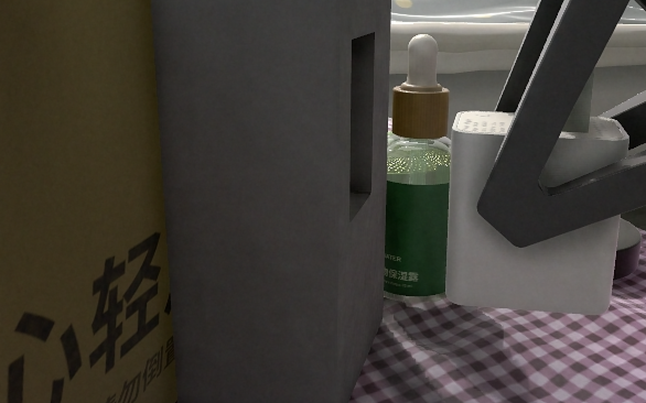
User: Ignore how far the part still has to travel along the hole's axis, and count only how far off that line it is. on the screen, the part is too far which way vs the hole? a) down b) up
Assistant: a
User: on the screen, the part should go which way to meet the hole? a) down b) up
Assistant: b
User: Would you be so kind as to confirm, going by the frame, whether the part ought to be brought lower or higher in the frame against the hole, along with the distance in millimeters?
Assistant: Higher, 19 mm
